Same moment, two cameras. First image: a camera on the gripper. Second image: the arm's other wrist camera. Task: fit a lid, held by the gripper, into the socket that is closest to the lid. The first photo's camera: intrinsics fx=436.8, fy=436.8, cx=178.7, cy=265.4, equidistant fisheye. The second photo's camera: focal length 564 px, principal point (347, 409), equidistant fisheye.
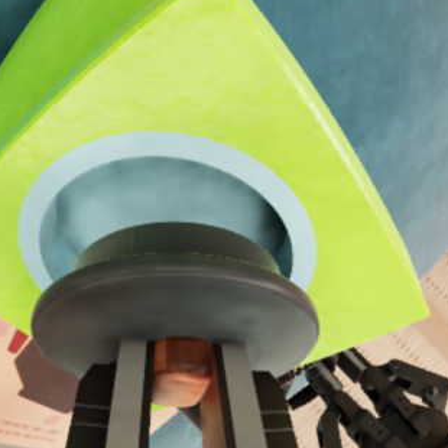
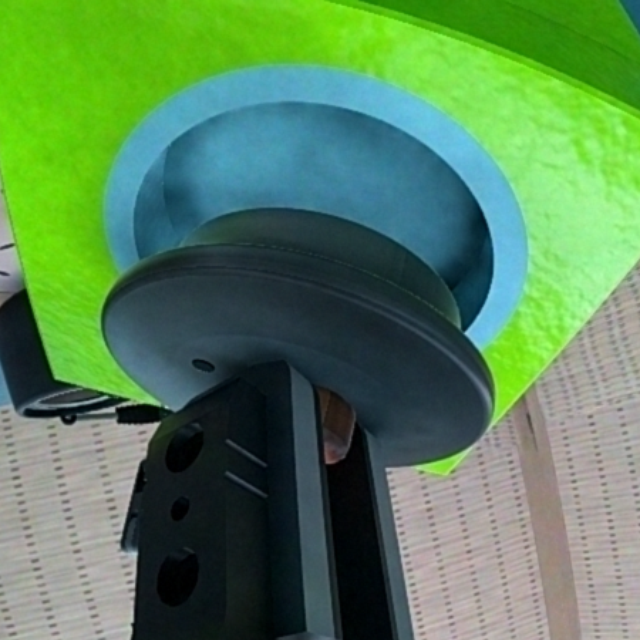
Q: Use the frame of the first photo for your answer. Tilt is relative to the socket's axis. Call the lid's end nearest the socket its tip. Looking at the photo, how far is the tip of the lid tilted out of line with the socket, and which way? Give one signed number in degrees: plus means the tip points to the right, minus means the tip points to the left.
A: -5°
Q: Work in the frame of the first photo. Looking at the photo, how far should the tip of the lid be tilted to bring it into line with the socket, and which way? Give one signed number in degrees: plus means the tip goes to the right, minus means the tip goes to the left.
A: 5°
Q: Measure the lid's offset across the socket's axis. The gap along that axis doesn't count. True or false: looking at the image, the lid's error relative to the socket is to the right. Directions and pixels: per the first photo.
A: True
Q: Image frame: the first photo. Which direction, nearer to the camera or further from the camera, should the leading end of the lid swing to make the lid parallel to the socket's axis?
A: further
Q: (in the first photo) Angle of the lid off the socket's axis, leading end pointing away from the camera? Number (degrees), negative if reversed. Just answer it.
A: -8
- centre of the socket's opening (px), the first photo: (163, 267)
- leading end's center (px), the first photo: (175, 289)
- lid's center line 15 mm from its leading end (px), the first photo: (174, 348)
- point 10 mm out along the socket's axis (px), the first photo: (158, 298)
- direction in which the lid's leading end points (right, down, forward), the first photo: [0.01, -0.82, 0.58]
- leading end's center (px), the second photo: (312, 310)
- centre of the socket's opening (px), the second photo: (306, 268)
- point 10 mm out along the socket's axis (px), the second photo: (295, 310)
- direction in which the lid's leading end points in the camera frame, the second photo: [0.21, -0.89, 0.40]
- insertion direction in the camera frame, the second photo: [0.13, -0.83, 0.54]
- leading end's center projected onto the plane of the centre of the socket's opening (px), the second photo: (319, 281)
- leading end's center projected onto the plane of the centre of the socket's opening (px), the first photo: (178, 268)
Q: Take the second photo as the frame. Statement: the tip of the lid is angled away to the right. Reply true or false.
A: true
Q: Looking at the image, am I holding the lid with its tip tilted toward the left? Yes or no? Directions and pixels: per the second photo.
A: No
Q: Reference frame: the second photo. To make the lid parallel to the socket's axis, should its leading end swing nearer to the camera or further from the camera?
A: further
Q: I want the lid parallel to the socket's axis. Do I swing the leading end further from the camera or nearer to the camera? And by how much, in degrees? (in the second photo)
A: 10° further
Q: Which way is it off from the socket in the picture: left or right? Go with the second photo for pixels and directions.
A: Right
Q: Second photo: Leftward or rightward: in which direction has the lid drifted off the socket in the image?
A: Rightward
